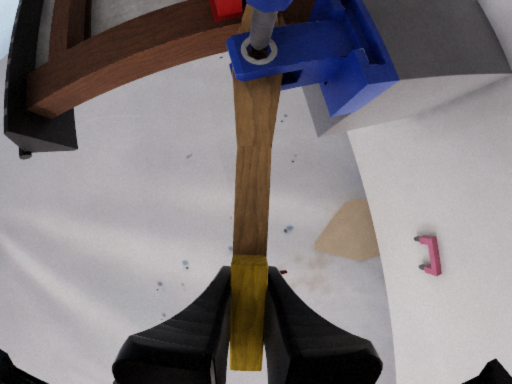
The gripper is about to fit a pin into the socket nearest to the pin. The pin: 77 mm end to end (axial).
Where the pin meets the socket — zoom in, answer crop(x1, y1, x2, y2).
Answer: crop(210, 0, 310, 100)
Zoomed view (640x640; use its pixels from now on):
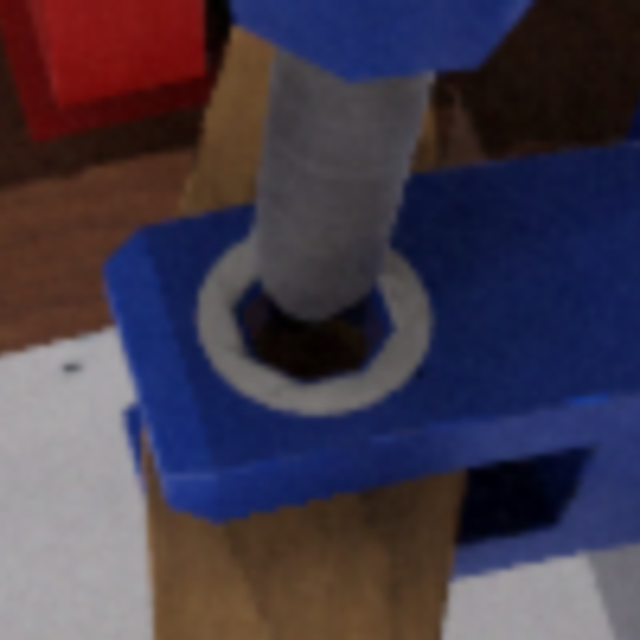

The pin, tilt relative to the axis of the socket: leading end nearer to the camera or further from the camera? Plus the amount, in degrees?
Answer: further, 3.4 degrees

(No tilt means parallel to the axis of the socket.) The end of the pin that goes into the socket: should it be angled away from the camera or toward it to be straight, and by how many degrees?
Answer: Toward the camera, 3.4°

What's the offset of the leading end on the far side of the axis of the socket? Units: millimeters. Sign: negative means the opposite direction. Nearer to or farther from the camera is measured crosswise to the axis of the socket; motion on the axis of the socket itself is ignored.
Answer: 0.7

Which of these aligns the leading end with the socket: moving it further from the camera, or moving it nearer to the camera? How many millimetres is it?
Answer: nearer, 0.7 mm
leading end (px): (309, 292)
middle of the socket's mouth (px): (313, 315)
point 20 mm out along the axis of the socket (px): (335, 135)
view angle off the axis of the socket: 31.2 degrees
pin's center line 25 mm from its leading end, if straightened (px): (337, 49)
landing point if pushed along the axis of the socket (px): (308, 306)
